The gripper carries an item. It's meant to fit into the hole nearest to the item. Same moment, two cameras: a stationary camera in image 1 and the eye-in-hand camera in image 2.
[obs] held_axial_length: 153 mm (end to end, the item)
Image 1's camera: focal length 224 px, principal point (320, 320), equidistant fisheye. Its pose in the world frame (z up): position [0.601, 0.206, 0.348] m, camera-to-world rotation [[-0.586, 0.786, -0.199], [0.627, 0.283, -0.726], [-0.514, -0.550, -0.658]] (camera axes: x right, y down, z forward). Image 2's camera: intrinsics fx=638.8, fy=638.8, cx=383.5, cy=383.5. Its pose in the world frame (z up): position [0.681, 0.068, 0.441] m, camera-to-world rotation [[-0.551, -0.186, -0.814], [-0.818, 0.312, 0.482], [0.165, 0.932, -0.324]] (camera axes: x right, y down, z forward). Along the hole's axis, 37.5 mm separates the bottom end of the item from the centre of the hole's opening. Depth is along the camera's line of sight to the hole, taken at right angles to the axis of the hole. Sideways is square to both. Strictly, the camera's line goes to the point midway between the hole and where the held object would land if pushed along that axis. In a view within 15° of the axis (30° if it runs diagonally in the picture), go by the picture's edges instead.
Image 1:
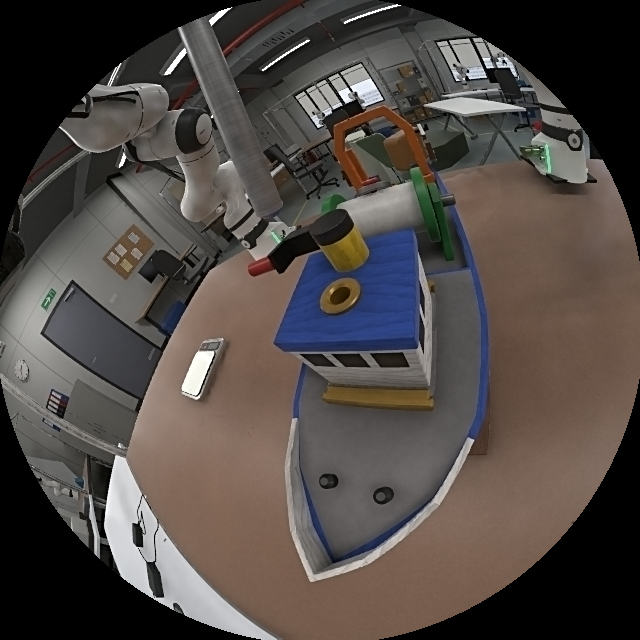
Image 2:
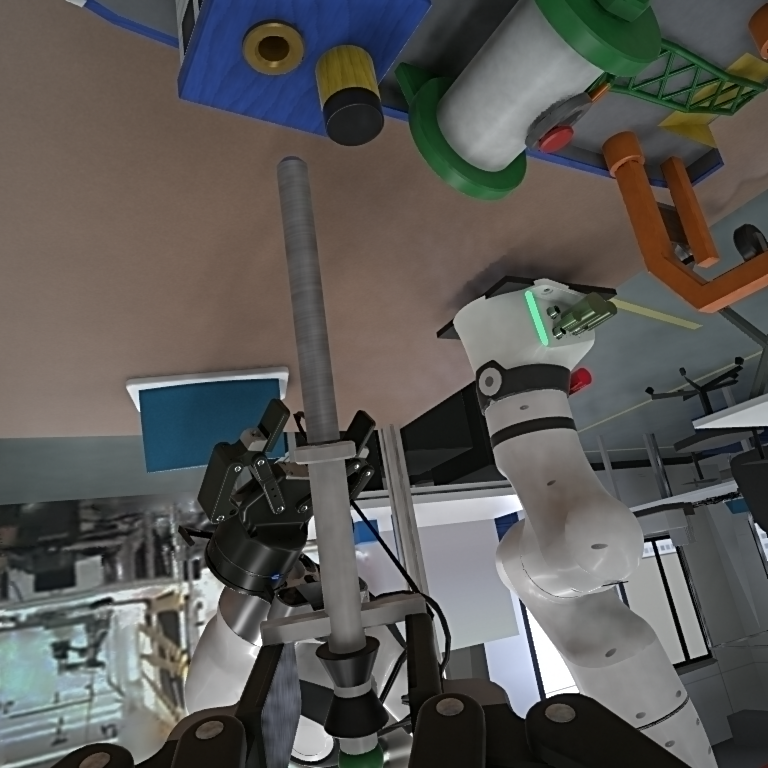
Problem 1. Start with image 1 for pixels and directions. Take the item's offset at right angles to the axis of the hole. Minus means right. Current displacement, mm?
1.4 mm

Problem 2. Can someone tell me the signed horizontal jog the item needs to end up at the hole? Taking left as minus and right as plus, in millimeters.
+1.4 mm

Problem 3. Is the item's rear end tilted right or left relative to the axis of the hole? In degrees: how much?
15° right

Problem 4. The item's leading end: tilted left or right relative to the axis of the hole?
left
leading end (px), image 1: (272, 215)
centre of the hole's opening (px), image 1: (338, 293)
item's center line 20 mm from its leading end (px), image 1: (245, 152)
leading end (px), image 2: (291, 159)
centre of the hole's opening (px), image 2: (274, 51)
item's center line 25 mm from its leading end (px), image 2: (302, 256)
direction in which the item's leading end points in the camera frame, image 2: [-0.12, -0.99, 0.06]
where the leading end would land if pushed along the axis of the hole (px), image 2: (274, 46)
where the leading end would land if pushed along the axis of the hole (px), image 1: (335, 295)

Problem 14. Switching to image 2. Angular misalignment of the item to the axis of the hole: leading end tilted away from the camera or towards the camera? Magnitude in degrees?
16° towards

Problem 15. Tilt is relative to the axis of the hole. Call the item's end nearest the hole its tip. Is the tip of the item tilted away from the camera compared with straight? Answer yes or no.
no
